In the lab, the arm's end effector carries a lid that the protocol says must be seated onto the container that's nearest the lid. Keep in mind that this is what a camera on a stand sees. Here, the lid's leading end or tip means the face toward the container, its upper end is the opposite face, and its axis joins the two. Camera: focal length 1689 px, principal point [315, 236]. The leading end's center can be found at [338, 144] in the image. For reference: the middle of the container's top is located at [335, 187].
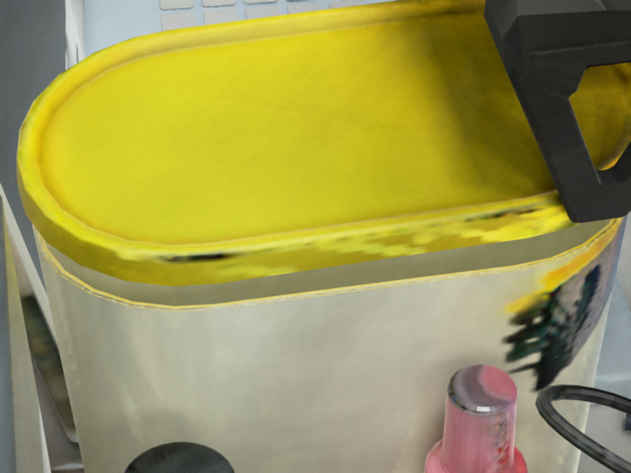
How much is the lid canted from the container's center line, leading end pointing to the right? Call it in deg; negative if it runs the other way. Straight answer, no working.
0
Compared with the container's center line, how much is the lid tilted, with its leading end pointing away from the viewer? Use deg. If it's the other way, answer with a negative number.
5
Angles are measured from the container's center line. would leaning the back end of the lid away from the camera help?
yes
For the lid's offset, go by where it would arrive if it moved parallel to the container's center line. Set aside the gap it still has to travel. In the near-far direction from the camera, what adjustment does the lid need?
Move it farther from the camera.
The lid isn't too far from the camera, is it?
No, it isn't.
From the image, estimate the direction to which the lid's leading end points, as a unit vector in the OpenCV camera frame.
[0.01, 0.70, 0.71]
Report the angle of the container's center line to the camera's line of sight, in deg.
52 degrees
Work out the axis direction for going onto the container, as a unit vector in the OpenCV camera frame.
[0.01, 0.77, 0.64]
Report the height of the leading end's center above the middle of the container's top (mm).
15.2 mm
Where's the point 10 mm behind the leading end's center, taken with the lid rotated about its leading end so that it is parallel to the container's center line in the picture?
[338, 112]
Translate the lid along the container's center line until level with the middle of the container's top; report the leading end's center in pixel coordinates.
[338, 189]
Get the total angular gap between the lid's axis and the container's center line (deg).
5 degrees
